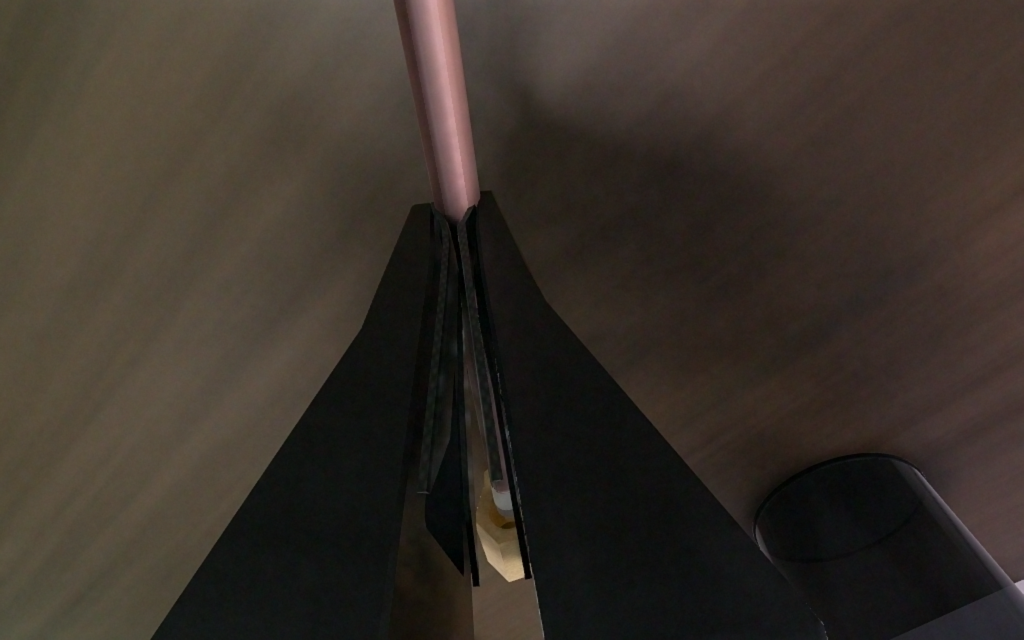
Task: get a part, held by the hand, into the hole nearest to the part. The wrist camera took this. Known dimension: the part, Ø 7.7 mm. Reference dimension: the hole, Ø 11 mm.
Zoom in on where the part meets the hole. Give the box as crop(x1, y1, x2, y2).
crop(450, 450, 550, 550)
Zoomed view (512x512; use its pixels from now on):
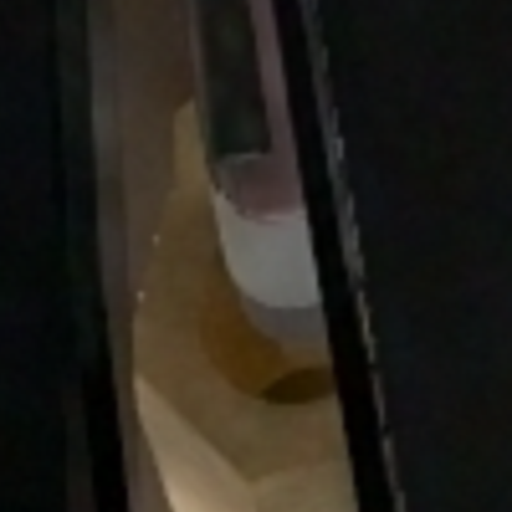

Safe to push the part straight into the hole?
No. Swing the part's tail end 9° toward the viewer, pivoting on its leading end. Then push it straight in.
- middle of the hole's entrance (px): (291, 306)
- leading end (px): (302, 294)
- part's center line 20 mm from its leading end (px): (271, 110)
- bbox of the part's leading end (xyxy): [241, 238, 363, 352]
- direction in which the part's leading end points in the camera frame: [0.08, 0.69, 0.72]
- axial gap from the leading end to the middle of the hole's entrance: 2.5 mm
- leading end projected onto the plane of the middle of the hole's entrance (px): (305, 309)
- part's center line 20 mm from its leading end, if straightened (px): (277, 166)
